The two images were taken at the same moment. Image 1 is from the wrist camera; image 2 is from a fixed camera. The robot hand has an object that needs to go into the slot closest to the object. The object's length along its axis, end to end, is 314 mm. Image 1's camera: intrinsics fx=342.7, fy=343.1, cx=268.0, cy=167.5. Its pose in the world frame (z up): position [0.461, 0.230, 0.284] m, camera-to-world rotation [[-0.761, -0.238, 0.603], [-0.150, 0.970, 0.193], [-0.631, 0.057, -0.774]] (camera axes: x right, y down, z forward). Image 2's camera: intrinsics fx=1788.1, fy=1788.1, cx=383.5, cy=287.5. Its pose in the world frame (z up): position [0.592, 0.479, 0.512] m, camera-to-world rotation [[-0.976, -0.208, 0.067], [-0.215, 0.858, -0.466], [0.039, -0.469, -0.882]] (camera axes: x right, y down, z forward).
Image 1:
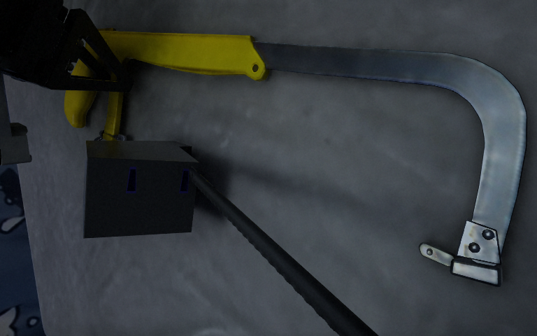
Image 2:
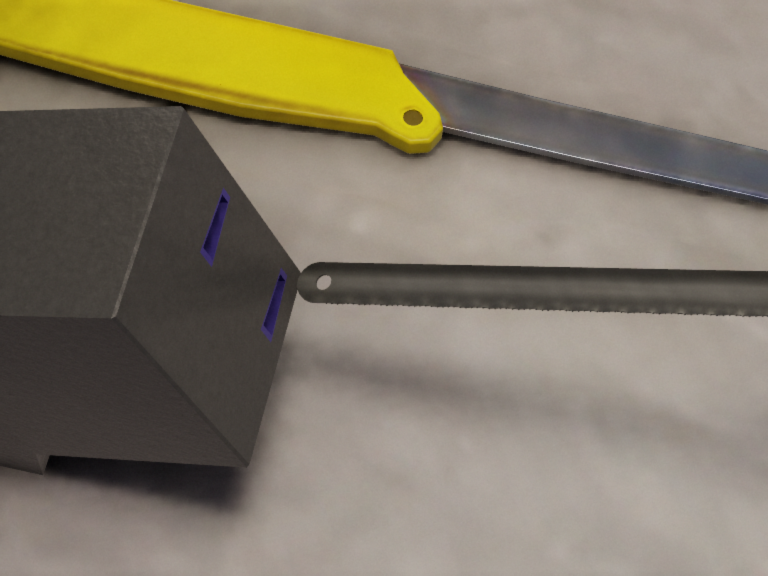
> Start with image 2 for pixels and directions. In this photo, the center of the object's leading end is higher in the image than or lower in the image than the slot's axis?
higher

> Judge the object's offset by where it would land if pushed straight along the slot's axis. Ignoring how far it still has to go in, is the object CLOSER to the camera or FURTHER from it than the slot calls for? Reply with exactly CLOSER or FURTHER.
FURTHER

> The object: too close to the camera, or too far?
Too far

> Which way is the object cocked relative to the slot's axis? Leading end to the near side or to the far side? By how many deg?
0°
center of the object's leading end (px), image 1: [190, 172]
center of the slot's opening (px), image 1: [185, 181]
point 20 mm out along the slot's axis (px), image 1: [193, 189]
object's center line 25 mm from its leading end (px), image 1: [201, 182]
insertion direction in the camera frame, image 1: [-0.47, -0.24, 0.85]
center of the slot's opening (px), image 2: [275, 304]
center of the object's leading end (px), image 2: [298, 281]
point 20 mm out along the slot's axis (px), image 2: [353, 306]
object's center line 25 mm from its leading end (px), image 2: [394, 284]
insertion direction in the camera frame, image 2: [-0.92, -0.02, 0.39]
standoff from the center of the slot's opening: 3 mm
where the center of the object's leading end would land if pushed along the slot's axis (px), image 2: [285, 281]
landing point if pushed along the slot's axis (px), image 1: [188, 171]

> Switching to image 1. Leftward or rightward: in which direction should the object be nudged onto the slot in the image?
Leftward
